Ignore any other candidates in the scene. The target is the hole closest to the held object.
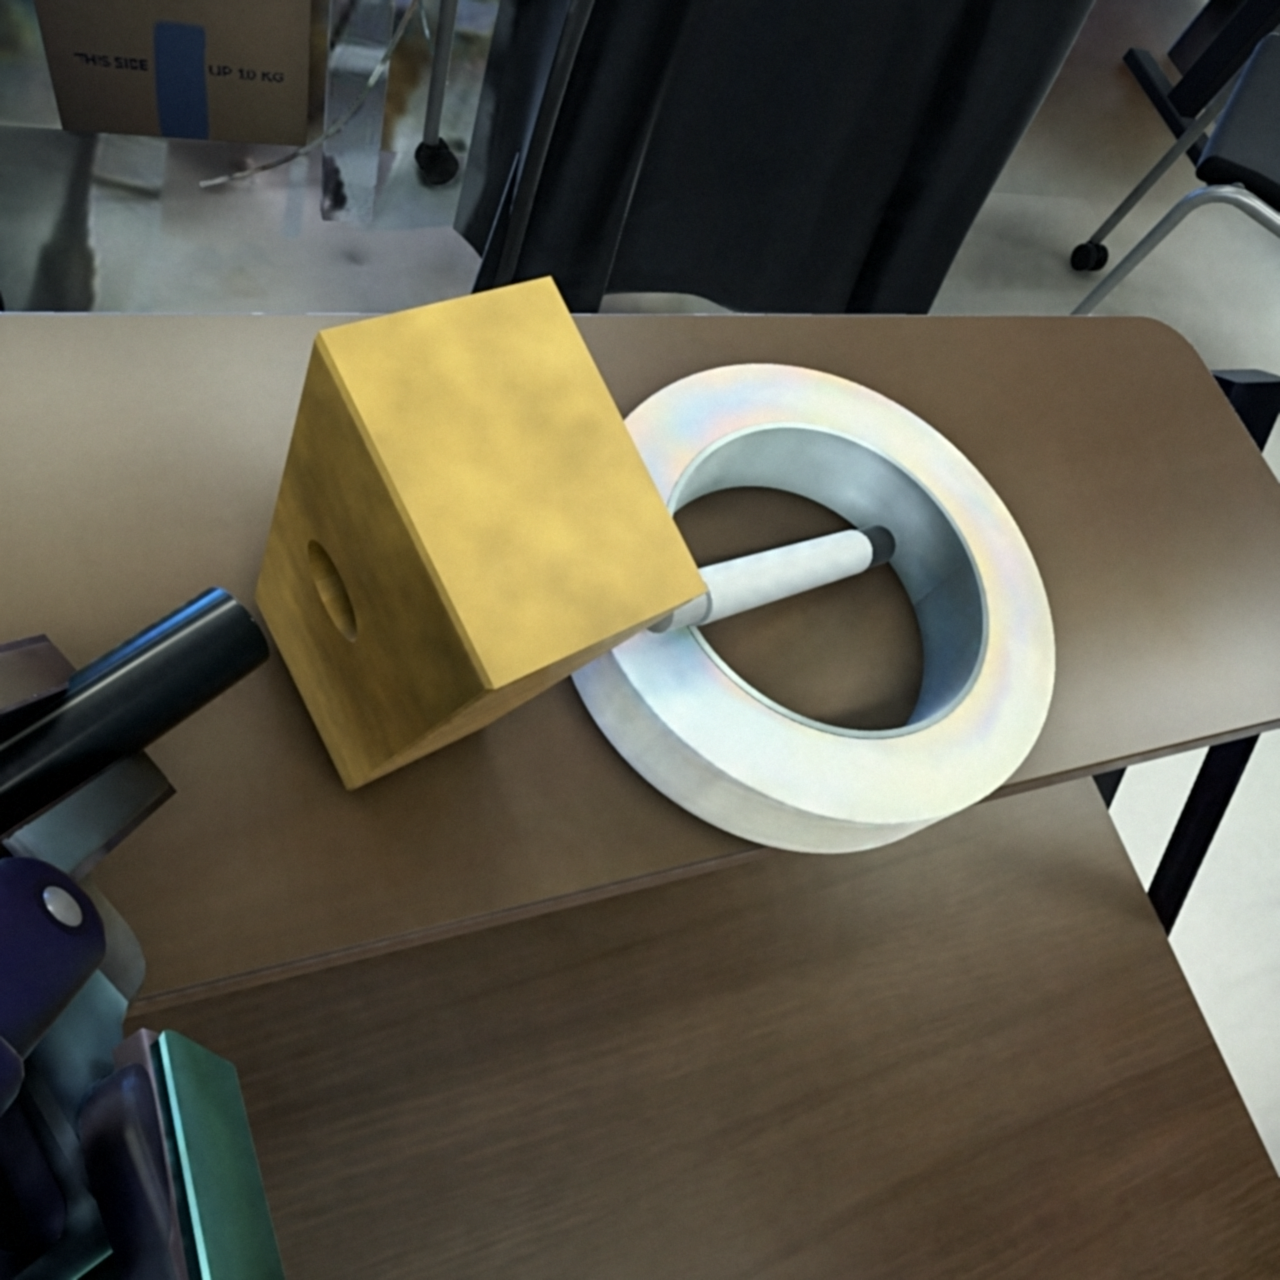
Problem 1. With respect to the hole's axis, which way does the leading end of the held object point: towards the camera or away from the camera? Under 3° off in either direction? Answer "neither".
away

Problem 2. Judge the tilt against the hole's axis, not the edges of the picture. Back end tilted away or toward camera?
toward

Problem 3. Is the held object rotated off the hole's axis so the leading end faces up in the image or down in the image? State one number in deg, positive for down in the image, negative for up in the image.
-13

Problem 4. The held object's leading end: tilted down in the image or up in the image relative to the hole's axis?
up

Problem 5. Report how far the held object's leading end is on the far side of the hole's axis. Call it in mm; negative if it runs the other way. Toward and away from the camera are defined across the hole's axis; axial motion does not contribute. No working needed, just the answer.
-2.3

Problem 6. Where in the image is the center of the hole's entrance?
x=332, y=591

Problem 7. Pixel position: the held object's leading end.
x=239, y=624

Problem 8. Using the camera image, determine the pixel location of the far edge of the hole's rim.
x=320, y=595

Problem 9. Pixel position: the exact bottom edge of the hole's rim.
x=353, y=641

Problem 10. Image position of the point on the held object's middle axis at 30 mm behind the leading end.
x=19, y=771

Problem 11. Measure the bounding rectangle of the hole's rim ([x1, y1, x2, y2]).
[307, 539, 357, 641]

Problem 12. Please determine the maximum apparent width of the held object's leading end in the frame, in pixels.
94 px

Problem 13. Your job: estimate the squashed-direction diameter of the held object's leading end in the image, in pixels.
30 px

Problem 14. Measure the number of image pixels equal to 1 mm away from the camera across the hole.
1.7

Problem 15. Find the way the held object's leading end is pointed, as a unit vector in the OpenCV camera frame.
[0.60, -0.56, 0.57]

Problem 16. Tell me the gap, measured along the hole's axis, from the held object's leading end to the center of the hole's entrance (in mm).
13.2 mm
